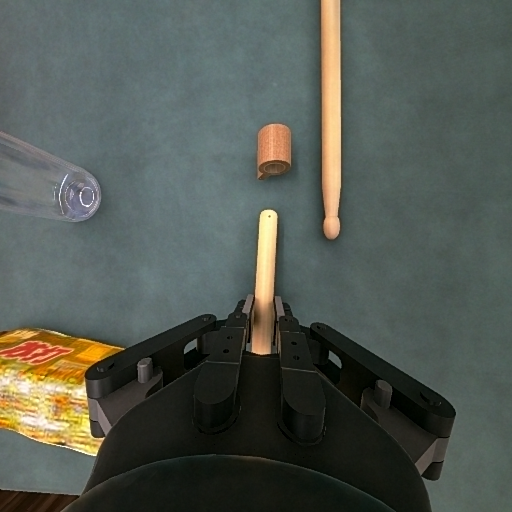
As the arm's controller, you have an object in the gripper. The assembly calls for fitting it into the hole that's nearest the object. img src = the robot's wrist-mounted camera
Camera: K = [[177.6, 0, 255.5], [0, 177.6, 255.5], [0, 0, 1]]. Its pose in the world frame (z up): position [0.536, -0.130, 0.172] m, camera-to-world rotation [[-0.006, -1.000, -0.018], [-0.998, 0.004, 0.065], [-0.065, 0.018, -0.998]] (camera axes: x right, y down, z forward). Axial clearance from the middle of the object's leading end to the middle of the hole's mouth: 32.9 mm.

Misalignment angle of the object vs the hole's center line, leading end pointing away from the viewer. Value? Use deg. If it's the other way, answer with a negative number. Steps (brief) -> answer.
If it were straight, the object would be seen about 77° from end-on
It's seen about 71° from end-on
Its rear end leans 77 - 71 = 6° toward the viewer, so its leading end points away from the viewer
=> 6
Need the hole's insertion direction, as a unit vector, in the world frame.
[1.00, 0.00, 0.00]
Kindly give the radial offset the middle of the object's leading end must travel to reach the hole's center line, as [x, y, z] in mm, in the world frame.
[0.0, -4.5, 6.1]
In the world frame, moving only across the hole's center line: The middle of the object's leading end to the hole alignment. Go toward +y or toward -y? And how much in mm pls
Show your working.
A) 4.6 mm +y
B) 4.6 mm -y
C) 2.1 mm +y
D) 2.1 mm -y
Move to the right ≈ 4.7 mm, along [0.00, -1.00, 0.02]
Move away from the viewer ≈ -6.0 mm, along [0.00, -0.02, -1.00]
y: 4.7 × -1.0 + -6.0 × -0.02 = -4.6 mm
=> B
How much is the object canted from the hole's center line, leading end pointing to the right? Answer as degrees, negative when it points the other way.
3
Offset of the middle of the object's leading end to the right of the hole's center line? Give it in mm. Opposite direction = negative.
-4.7
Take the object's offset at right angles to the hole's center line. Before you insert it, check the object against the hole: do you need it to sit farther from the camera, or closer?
Closer
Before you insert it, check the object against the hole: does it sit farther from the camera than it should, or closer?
Farther
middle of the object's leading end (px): (269, 210)
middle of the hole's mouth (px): (274, 168)
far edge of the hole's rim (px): (274, 172)
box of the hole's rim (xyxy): [264, 163, 284, 172]
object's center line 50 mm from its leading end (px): (265, 268)
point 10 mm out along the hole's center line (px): (274, 180)
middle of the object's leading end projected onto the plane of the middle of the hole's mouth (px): (268, 171)
